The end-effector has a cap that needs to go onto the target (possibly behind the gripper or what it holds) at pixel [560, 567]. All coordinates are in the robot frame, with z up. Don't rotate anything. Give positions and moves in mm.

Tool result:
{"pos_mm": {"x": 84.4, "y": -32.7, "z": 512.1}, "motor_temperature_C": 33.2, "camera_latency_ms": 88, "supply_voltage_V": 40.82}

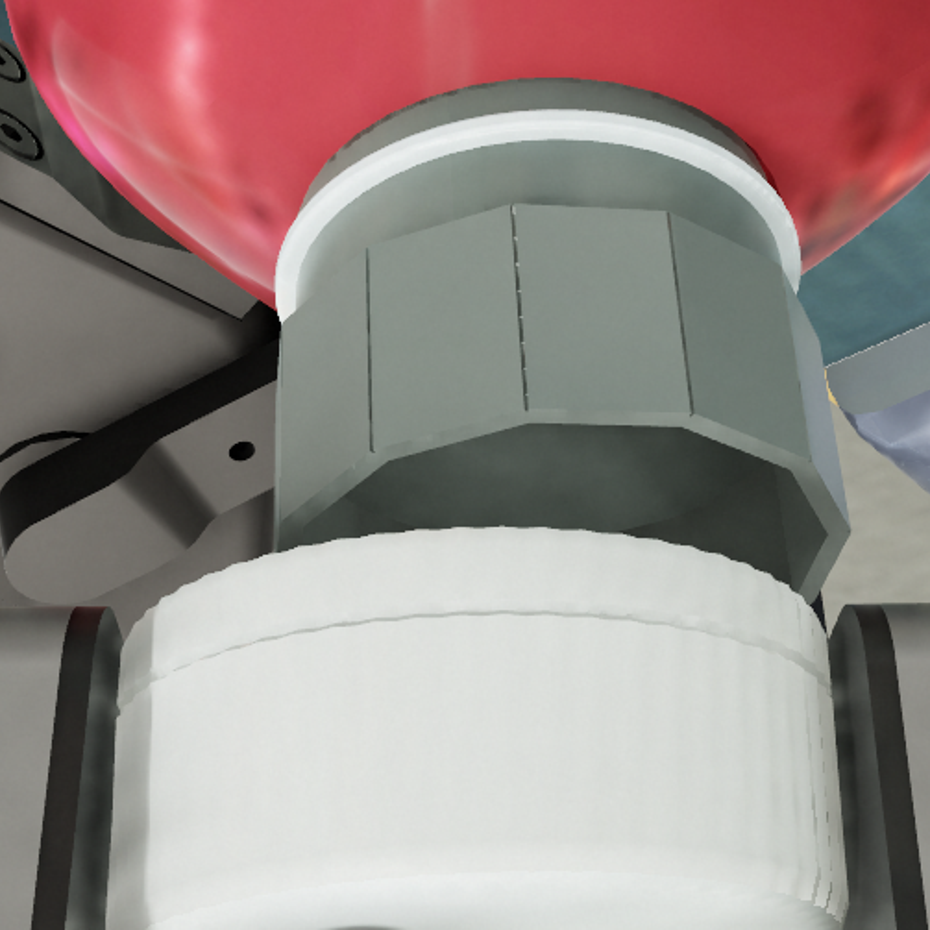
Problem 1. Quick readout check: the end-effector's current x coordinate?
84.4 mm
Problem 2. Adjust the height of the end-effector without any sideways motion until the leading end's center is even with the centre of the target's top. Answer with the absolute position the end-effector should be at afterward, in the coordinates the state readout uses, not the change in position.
{"x": 84.4, "y": -32.7, "z": 506.1}
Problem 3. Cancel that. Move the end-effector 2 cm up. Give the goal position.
{"x": 84.4, "y": -32.7, "z": 532.1}
